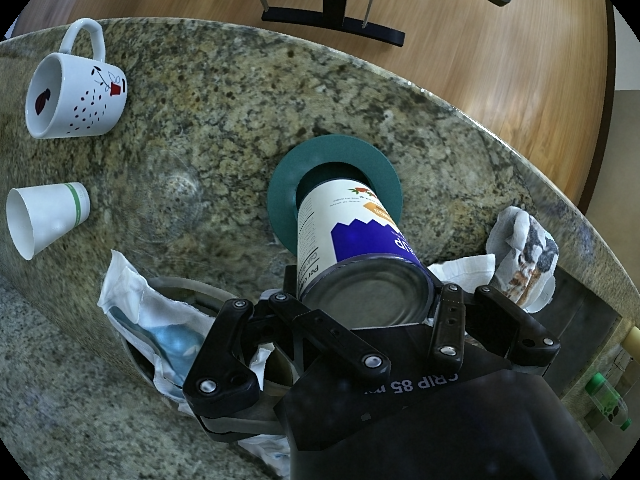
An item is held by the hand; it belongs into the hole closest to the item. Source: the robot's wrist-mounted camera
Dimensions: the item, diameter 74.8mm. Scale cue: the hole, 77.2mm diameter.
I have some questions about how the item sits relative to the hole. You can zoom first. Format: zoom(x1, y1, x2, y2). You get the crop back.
zoom(260, 80, 510, 330)
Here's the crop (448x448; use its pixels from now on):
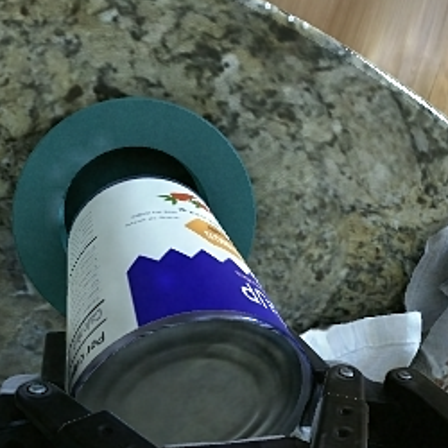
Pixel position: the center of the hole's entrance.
(135, 223)
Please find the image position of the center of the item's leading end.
(143, 247)
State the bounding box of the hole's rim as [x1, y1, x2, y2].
[58, 146, 210, 295]
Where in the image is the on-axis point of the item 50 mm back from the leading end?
(160, 304)
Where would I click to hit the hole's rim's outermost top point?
(136, 146)
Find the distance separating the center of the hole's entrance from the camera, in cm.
23.4 cm
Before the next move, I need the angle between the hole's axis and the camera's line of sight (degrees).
12 degrees
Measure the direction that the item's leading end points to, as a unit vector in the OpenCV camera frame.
[-0.07, -0.52, 0.85]
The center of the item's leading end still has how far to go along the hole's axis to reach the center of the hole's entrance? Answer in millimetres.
Can't tell exactly from nearly end-on: about 0 to 23 mm. A side view would settle it.
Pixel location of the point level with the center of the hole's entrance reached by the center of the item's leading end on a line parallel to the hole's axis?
(142, 243)
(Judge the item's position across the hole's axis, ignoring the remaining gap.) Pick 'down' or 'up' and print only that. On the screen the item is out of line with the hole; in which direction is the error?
down
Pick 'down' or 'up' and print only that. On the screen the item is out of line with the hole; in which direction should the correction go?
up
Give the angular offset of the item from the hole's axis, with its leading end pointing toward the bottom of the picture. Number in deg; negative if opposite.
-12
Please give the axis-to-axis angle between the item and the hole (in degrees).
13 degrees
